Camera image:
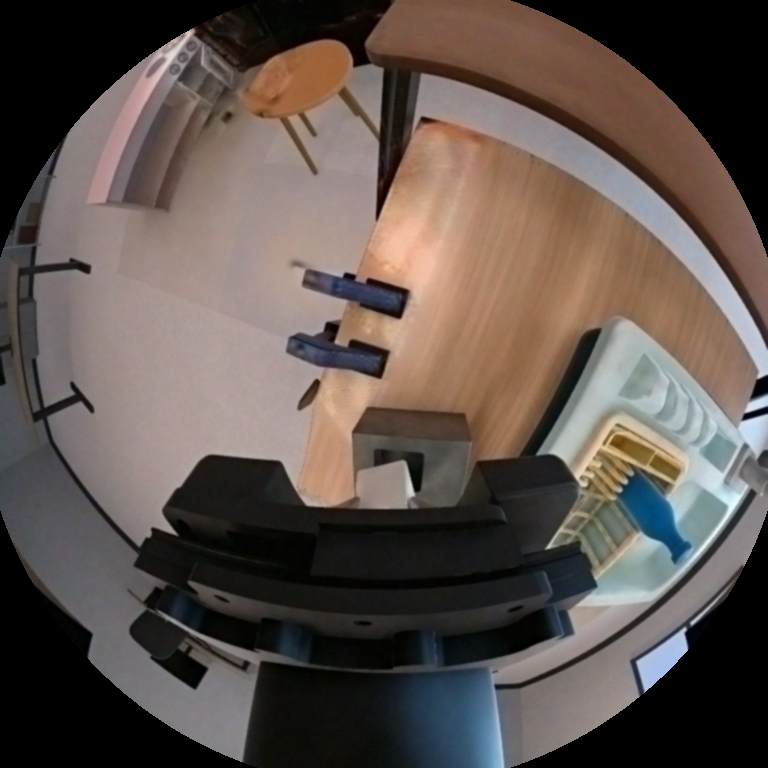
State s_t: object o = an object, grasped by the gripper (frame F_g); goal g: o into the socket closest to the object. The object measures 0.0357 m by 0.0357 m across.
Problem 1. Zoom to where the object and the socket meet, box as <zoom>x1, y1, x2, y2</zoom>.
<zoom>320, 410, 440, 530</zoom>
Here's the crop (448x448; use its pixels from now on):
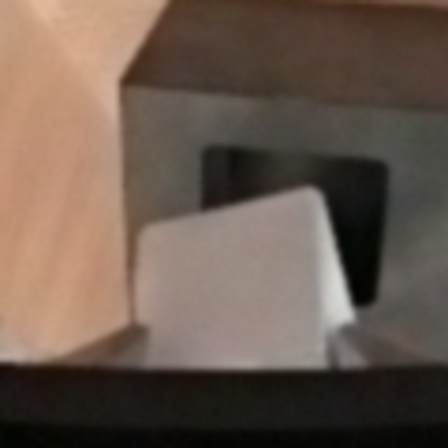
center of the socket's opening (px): (292, 230)
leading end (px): (250, 286)
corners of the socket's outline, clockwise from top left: (201, 143), (391, 160), (376, 308), (202, 290)
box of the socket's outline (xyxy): [201, 143, 391, 308]
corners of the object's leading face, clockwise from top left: (135, 225), (319, 181), (360, 341), (186, 381)
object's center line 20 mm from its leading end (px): (251, 334)
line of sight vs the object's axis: 26 degrees
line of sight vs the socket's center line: 35 degrees
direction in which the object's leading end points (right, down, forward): [0.00, -0.08, 1.00]
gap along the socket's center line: 16.4 mm
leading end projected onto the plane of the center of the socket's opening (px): (263, 239)
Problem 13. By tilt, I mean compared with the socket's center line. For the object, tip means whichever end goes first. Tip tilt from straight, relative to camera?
14° away from the camera.
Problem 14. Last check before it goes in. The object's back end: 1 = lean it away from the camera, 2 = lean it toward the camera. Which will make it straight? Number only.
1
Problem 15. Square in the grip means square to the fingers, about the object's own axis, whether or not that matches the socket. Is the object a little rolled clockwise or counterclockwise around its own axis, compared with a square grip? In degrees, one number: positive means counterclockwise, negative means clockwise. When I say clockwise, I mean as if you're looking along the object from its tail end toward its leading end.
14
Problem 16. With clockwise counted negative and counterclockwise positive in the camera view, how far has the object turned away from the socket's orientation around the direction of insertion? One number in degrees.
+17°
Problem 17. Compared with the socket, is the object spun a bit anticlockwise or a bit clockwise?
anticlockwise
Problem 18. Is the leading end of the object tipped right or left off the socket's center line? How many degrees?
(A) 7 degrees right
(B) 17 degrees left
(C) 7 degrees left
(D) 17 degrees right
C
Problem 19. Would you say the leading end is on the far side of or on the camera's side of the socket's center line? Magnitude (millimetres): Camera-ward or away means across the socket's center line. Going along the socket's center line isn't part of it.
3.9 mm to the far side
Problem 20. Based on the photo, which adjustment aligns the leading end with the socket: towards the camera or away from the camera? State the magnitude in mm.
3.9 mm towards
